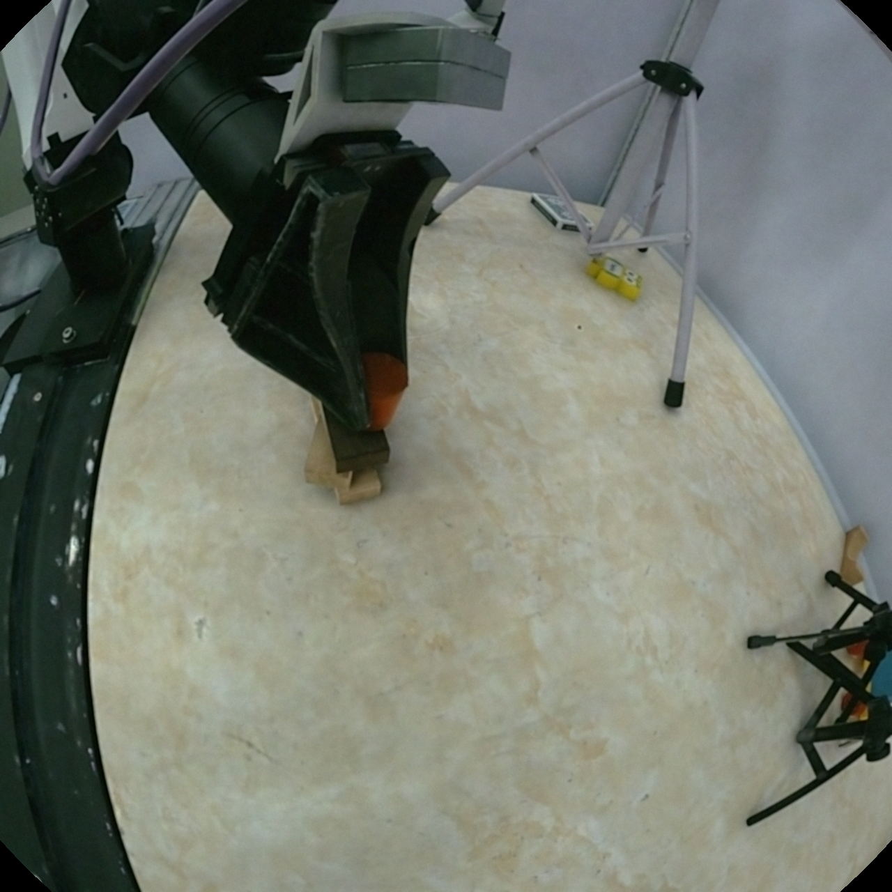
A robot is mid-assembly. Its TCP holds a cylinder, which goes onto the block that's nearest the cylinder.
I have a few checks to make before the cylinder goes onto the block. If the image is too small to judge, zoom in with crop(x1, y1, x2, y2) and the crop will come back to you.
crop(260, 290, 490, 520)
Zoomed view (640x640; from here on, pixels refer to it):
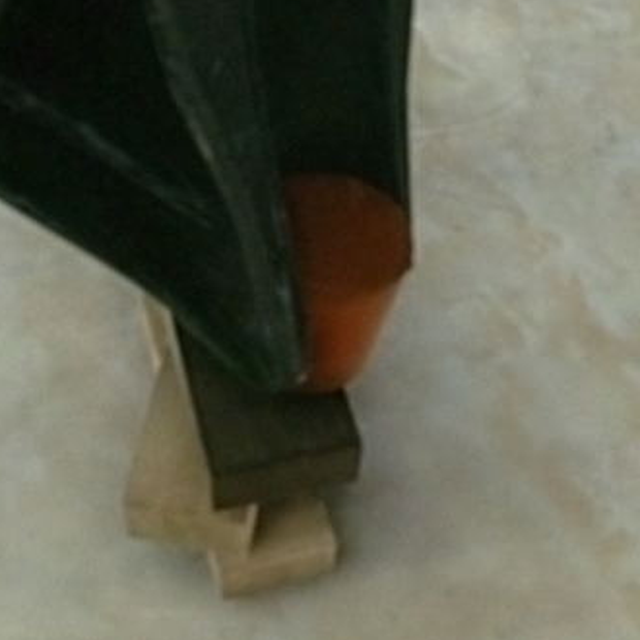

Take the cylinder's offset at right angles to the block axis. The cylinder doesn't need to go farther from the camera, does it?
Yes, it does.

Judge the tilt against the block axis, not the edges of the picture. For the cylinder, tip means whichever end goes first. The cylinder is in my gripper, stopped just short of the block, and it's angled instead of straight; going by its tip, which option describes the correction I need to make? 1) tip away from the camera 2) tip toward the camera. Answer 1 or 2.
1

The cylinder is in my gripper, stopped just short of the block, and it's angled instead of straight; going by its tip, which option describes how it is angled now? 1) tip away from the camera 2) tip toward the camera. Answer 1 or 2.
2

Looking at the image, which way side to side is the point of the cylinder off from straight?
Left

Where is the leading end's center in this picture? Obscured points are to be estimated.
(301, 332)

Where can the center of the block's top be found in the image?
(251, 334)

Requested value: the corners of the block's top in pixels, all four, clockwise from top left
(151, 236), (288, 213), (365, 445), (208, 478)

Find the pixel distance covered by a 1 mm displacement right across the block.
5.0

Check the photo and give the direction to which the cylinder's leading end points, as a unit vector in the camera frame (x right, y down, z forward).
[-0.34, 0.55, 0.76]

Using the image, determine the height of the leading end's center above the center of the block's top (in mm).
4.1 mm

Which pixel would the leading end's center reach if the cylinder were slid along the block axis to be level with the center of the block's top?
(300, 344)

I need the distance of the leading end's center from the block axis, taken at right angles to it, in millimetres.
10.2 mm
